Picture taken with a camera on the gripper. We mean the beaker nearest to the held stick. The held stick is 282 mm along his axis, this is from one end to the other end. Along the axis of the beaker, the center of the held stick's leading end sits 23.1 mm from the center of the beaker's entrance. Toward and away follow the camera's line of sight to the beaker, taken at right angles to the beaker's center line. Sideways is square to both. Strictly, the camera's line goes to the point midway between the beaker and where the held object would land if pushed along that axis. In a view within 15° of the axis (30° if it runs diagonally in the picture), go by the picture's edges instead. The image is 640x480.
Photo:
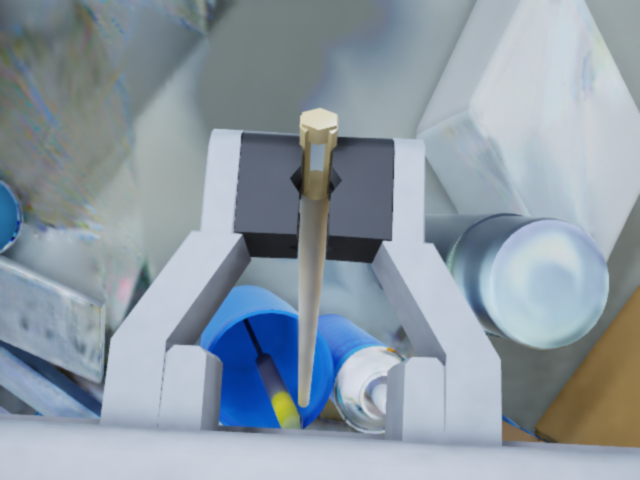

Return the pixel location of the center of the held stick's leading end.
(303, 401)

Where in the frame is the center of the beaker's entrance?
(269, 375)

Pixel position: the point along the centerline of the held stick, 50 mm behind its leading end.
(304, 385)

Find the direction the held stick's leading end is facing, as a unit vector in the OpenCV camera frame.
[-0.03, 0.37, 0.93]

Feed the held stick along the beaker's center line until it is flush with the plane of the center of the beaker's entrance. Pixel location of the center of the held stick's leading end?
(296, 390)

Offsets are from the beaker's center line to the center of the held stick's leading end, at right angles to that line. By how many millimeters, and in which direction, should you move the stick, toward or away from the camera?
16 mm toward the camera

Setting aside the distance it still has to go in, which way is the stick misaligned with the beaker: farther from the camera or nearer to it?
Farther

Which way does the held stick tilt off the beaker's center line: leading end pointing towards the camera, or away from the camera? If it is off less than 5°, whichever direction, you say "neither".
Away

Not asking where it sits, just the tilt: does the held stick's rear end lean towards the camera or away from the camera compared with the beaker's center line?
Towards
